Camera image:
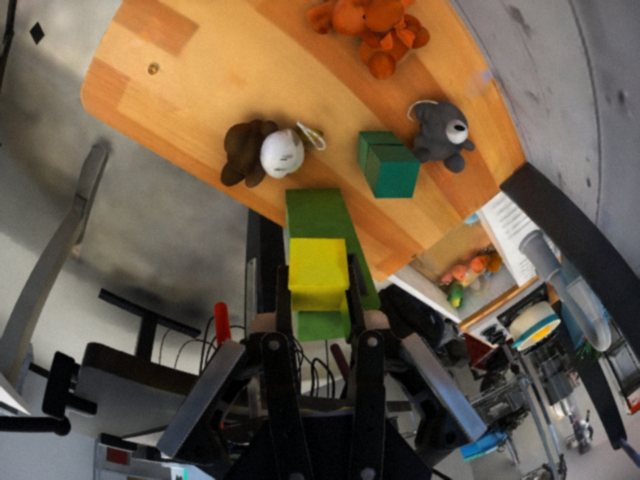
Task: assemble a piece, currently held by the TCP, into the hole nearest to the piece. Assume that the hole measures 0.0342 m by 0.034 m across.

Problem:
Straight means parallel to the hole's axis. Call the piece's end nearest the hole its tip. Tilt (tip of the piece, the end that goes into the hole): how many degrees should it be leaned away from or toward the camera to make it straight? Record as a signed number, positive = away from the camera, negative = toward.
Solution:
-9°

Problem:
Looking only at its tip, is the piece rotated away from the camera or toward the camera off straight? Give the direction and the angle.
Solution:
Away from the camera, 9°

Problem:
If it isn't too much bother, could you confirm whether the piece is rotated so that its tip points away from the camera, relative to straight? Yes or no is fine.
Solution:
Yes

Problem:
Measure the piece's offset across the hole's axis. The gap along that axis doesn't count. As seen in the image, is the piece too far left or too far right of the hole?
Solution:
Too far left

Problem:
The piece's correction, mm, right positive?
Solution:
10 mm

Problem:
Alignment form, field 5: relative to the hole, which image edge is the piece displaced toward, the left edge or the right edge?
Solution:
Left edge

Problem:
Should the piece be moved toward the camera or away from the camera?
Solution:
away from the camera

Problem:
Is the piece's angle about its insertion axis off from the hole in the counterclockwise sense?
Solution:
No.

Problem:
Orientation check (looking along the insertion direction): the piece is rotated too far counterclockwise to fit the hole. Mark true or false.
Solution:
False
